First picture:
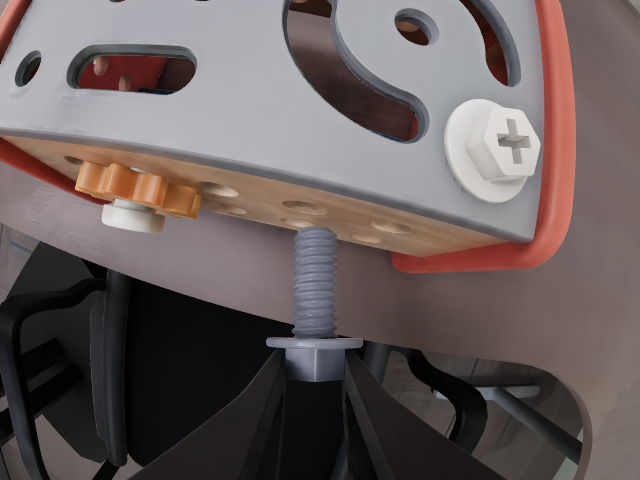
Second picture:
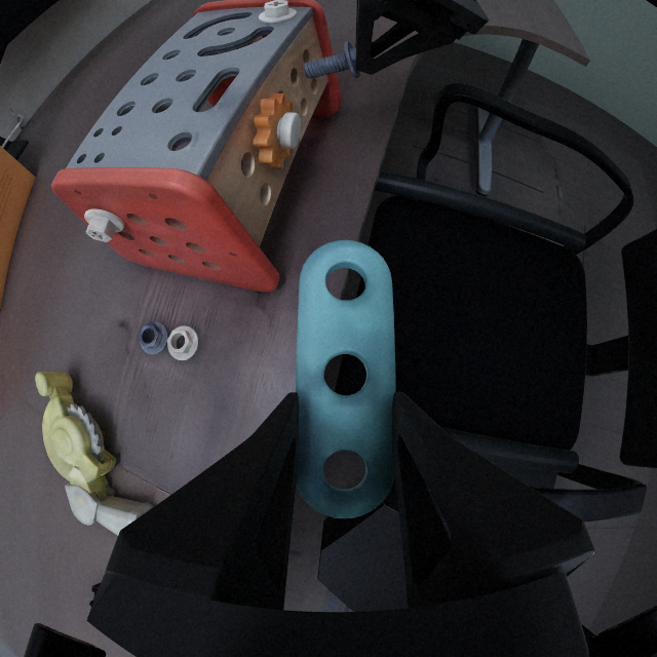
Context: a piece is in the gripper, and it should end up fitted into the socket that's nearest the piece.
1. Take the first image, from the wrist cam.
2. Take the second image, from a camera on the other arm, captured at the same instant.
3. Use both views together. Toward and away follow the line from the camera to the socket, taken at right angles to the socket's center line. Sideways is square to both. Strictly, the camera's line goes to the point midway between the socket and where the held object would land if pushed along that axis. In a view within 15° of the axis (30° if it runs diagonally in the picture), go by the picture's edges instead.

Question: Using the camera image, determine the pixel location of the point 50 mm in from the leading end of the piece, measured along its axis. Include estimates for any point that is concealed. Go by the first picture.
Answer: [315, 371]

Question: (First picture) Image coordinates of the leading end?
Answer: [316, 231]

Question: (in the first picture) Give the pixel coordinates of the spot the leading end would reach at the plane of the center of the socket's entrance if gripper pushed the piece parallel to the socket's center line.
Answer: [321, 209]

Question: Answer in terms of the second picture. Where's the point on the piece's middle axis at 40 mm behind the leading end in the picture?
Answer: [352, 59]

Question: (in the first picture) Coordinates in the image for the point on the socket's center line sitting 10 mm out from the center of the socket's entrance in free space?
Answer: [299, 233]

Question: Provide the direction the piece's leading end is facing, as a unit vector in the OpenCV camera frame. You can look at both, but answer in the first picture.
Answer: [0.01, -0.95, 0.30]

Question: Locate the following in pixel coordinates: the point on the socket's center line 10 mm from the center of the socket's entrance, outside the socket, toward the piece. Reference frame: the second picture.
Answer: [306, 76]

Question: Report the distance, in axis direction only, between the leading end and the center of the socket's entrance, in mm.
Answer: 8.5 mm

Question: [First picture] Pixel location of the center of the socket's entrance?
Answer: [305, 207]

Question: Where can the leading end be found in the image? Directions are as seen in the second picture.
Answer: [305, 71]

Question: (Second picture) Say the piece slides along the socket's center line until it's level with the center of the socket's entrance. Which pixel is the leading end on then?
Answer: [296, 71]

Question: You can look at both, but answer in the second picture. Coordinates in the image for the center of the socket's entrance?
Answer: [294, 77]

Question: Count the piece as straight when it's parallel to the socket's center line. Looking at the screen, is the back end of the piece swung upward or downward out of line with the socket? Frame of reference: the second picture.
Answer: upward

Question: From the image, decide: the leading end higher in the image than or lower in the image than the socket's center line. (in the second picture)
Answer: higher
